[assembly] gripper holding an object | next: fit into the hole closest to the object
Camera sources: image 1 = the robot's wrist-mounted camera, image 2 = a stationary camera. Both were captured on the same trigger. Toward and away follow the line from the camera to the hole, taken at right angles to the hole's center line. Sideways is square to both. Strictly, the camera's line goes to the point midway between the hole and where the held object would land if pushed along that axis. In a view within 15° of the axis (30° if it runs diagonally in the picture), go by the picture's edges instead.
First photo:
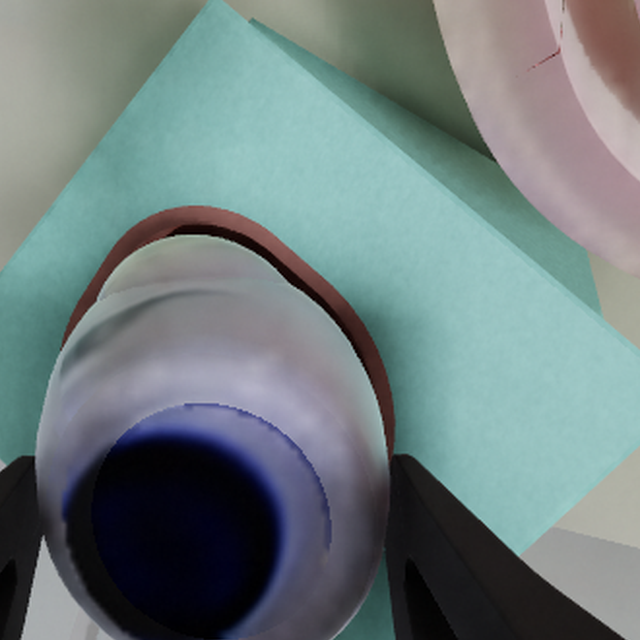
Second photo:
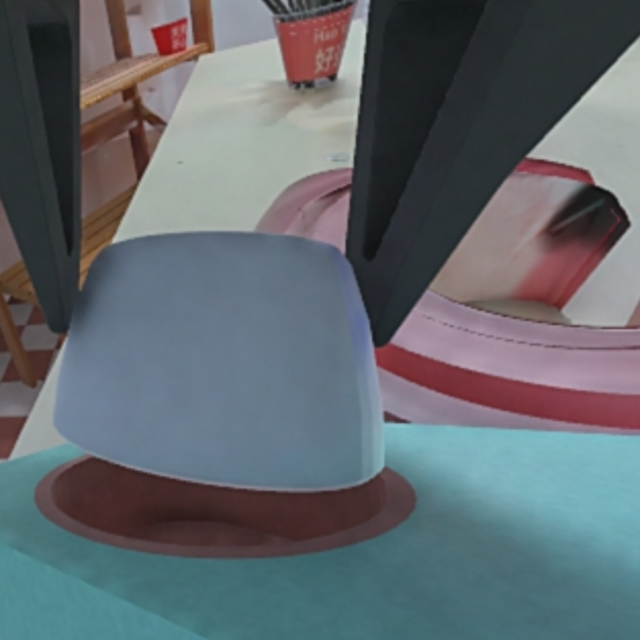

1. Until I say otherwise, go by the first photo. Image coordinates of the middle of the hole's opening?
(221,396)
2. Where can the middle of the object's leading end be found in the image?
(217,409)
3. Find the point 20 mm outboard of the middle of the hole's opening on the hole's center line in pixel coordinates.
(200,432)
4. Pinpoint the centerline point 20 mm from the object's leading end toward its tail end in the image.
(215,451)
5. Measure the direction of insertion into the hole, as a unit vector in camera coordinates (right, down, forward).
[0.18, -0.11, 0.98]
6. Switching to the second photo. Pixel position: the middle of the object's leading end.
(199,437)
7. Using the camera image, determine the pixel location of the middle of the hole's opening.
(201,472)
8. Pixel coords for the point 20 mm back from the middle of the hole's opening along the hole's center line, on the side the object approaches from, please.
(189,378)
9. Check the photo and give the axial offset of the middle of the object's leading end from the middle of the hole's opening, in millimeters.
8
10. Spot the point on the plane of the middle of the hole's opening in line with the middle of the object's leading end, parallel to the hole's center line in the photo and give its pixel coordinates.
(203,473)
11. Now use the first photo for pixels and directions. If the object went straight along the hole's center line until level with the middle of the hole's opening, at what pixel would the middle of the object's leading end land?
(223,397)
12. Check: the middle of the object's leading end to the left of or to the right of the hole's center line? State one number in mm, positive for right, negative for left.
1
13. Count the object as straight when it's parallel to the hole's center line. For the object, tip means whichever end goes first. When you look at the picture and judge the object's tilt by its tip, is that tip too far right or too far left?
The tip is too far left.
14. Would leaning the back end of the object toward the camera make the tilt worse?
Yes
